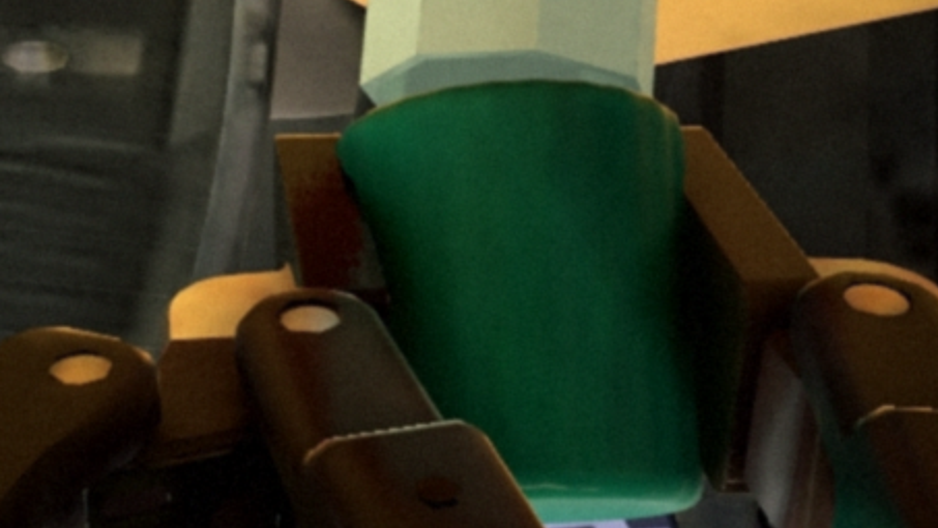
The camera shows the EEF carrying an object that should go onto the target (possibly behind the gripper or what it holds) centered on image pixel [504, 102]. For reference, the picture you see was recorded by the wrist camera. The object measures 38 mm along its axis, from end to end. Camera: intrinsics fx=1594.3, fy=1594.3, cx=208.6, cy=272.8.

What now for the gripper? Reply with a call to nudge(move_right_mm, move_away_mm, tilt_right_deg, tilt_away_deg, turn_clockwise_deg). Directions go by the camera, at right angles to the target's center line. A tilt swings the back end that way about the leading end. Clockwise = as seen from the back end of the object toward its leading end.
nudge(-0.1, -2.6, -6, 0, 0)
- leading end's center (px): (504, 132)
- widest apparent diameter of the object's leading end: 347 px
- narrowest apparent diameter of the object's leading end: 107 px
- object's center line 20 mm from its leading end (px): (514, 325)
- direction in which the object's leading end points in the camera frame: [-0.01, -0.97, 0.23]
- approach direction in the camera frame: [0.10, -0.97, 0.22]
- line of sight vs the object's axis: 72°
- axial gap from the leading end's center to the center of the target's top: 2 mm
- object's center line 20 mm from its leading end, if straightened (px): (491, 325)
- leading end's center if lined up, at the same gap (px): (503, 124)
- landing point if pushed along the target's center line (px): (505, 111)
